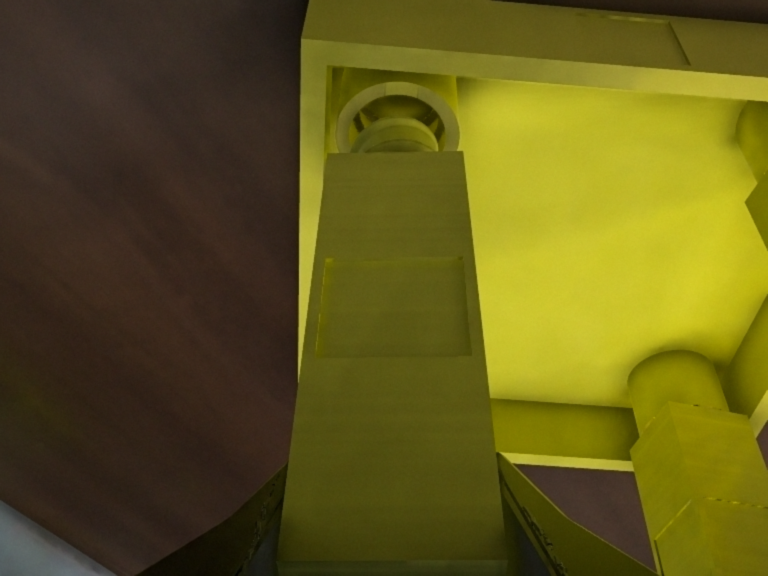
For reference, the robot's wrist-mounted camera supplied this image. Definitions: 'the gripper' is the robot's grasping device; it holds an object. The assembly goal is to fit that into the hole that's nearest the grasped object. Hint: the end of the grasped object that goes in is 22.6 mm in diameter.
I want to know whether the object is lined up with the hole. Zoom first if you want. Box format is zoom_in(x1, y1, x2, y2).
zoom_in(180, 30, 650, 500)
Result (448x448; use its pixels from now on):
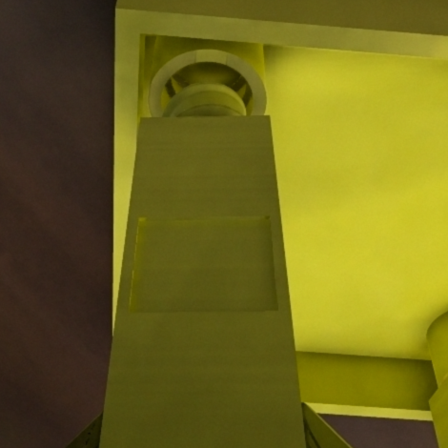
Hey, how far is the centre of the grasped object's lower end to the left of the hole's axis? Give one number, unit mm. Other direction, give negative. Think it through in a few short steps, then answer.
Leading end at x=207, y=113, hole at x=207, y=102
Gap along the axis ≈ 4.7 mm
Pushed straight in, it lands at x=207, y=103
Its miss has a component of 0.3 px to the right
Scale that way ≈ 3.71 px/mm
Offset = 0.3 / 3.71 = 0.1 mm
Final answer: -0.1
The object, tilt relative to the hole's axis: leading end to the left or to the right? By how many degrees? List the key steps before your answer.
Leading end at x=207, y=113
50 mm back along its center line: x=206, y=234
If it were straight, that would be at x=203, y=241
The difference has a component of 2.8 px to the right
At about 4.58 px/mm, that's 2.8 / 4.58 = 0.6 mm
Its back end leans asin(0.6 / 50) = 1° that way, so its leading end points to the left
Final answer: Left, 1°
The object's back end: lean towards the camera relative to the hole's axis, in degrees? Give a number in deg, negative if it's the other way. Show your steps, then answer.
If it were straight, the object would be seen about 34° from end-on
It's seen about 31° from end-on
Its back end leans 34 - 31 = 3° nearer to the camera, so its leading end points further from the camera
Final answer: 3
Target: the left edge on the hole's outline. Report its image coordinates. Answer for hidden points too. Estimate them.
x=160, y=101
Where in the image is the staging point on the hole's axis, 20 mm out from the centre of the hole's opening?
x=205, y=146
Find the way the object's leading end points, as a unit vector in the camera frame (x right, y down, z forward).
[0.01, -0.65, 0.76]
